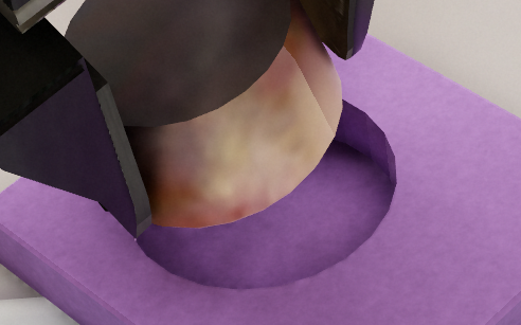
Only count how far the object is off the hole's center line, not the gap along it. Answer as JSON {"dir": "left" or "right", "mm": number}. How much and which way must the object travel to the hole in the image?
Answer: {"dir": "right", "mm": 6.4}

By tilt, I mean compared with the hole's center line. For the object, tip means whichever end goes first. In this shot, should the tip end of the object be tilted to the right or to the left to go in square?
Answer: It should be tilted to the left.

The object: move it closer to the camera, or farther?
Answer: Closer

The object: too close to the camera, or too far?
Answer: Too far

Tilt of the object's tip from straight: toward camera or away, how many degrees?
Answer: Away, 3°
